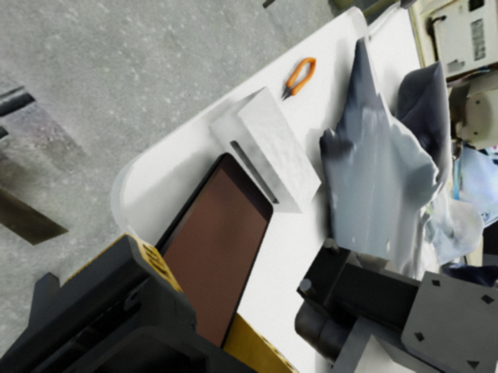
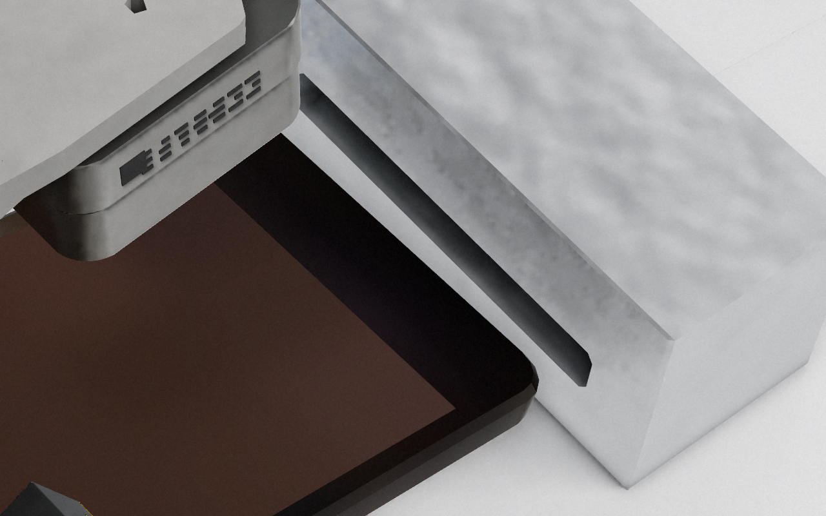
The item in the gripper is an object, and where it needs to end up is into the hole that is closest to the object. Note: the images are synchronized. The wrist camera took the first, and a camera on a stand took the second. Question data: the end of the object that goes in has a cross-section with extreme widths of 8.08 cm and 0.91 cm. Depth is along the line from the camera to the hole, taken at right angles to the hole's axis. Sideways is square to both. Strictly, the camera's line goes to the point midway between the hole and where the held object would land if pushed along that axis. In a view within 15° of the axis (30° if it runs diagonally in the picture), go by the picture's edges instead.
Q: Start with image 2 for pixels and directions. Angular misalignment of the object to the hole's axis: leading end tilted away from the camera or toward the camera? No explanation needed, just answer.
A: away
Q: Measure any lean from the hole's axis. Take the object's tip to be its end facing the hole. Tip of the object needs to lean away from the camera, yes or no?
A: No
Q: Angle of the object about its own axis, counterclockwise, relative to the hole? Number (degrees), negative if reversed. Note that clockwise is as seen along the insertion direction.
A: 0
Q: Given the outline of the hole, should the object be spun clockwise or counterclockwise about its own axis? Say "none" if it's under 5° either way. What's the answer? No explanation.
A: none
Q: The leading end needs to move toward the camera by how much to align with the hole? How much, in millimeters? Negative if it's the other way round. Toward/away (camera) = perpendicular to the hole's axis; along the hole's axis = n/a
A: -0.2
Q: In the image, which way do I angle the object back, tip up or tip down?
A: Tip up
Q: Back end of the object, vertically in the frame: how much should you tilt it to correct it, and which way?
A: 3°, down
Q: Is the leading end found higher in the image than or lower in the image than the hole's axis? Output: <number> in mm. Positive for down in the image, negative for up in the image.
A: -0.2
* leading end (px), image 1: [250, 181]
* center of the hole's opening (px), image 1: [256, 174]
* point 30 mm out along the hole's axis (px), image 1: [239, 196]
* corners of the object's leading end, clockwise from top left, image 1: [223, 154], [230, 151], [274, 205], [267, 207]
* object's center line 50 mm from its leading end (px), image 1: [229, 222]
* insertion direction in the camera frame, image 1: [0.53, -0.68, 0.50]
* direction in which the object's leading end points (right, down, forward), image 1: [0.35, -0.69, 0.64]
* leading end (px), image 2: [394, 251]
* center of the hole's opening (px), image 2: [437, 226]
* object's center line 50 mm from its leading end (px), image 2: [193, 355]
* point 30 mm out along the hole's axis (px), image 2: [310, 304]
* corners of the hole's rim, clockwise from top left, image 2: [298, 67], [593, 358], [584, 392], [294, 103]
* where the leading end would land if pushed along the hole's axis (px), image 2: [437, 225]
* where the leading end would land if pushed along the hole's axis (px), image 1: [256, 174]
